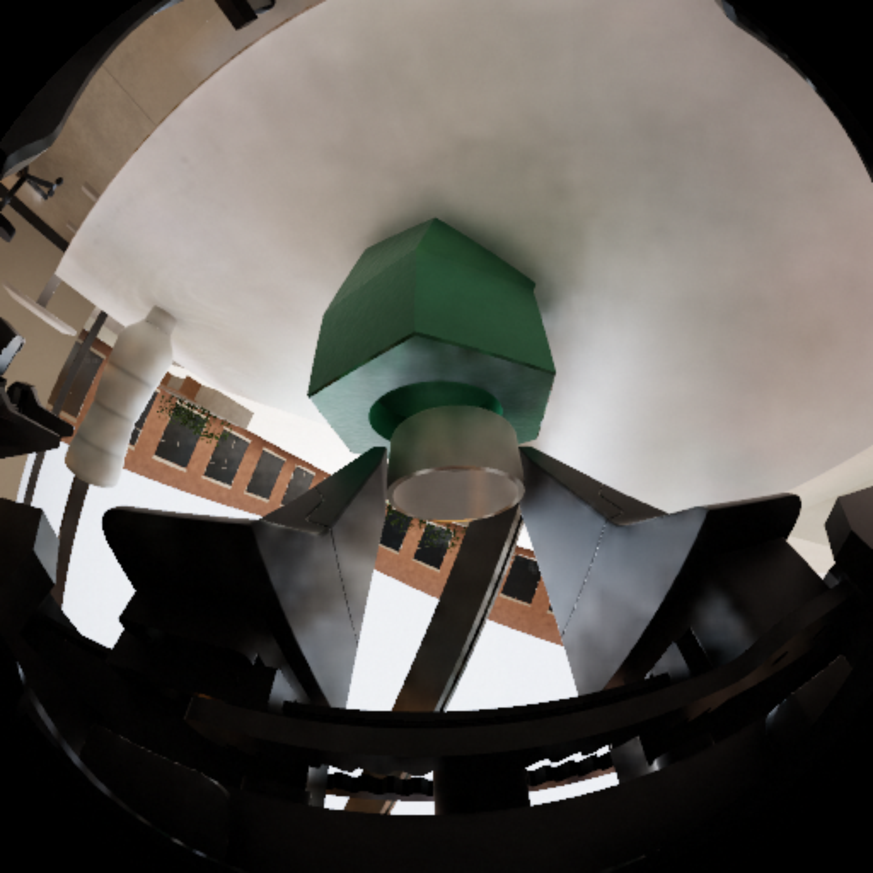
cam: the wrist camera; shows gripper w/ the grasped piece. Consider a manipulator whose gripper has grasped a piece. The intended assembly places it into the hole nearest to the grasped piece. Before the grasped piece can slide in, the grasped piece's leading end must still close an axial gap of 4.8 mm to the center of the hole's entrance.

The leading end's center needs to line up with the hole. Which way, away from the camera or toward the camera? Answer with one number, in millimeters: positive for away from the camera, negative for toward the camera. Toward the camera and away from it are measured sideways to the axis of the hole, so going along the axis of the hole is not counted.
-4

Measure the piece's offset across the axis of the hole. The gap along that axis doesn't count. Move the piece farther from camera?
No

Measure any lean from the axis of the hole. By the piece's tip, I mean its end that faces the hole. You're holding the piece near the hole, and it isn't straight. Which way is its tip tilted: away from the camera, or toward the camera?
away

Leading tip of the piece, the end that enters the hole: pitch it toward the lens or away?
Toward the lens

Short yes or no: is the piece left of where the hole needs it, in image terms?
No

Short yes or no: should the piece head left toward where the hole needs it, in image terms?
Yes

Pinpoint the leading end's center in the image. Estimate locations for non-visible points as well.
(453, 440)

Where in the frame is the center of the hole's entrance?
(436, 420)

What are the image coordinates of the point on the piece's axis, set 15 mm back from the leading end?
(455, 484)

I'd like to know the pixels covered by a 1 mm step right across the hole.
3.3

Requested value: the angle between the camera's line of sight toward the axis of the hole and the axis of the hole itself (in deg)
61 degrees
